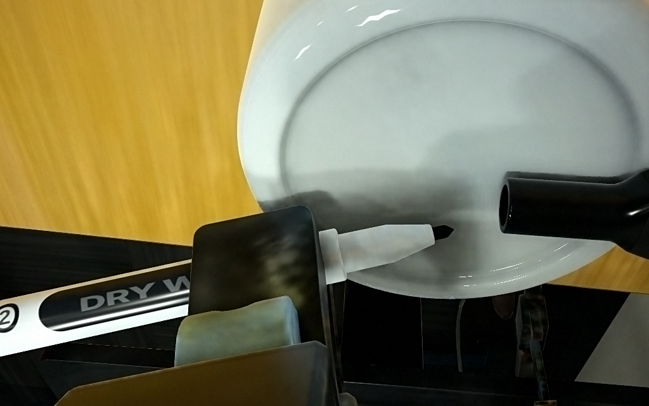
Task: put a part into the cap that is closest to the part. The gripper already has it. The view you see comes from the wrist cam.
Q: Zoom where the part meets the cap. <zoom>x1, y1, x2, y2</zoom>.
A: <zoom>290, 90, 540, 340</zoom>
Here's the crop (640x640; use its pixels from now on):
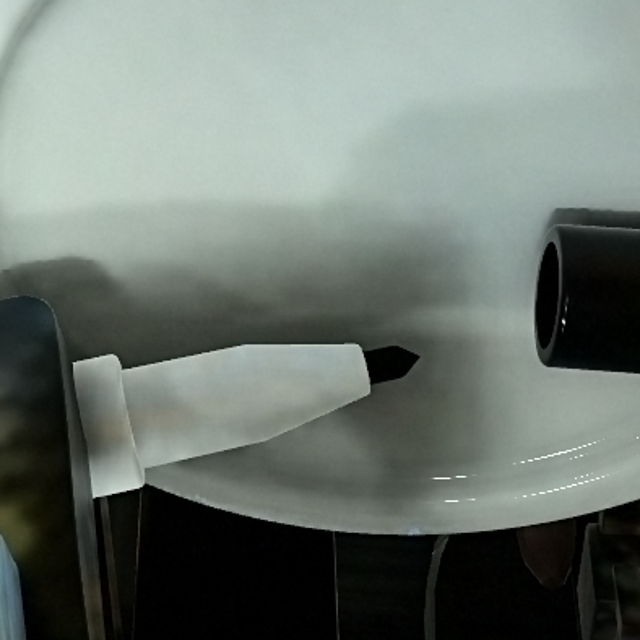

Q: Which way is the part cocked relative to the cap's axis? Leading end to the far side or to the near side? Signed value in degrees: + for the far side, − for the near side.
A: 1

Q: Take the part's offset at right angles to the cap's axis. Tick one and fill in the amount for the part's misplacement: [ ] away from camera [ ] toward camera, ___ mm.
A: Away from camera, 3 mm

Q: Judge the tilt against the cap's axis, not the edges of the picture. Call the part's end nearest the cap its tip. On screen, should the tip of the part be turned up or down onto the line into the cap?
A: down

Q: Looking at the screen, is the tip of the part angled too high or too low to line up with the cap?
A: Too high

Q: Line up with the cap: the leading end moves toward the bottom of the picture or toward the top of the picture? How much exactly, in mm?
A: 5 mm up

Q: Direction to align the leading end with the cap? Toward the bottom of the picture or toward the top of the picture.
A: Up
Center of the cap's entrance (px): [547, 295]
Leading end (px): [420, 356]
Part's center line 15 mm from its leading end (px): [213, 401]
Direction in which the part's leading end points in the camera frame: [0.97, -0.22, -0.06]
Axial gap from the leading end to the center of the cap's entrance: 8 mm
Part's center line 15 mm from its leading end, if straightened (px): [208, 341]
